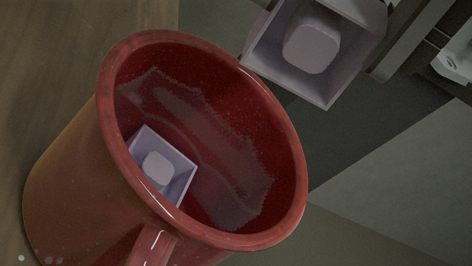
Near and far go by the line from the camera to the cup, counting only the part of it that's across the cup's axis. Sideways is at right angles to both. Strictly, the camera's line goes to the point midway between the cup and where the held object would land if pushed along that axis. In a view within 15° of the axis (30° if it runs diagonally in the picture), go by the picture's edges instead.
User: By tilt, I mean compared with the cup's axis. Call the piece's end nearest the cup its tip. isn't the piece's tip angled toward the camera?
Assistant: no
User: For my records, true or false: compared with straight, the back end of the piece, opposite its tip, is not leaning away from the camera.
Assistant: True
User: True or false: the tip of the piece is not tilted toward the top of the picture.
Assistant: True
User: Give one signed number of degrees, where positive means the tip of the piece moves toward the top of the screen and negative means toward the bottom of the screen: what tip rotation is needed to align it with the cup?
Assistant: 12
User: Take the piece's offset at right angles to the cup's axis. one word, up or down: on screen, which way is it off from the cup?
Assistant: down
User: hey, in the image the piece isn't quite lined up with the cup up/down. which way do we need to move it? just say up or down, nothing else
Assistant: up
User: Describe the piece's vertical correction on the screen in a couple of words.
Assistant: Move it up
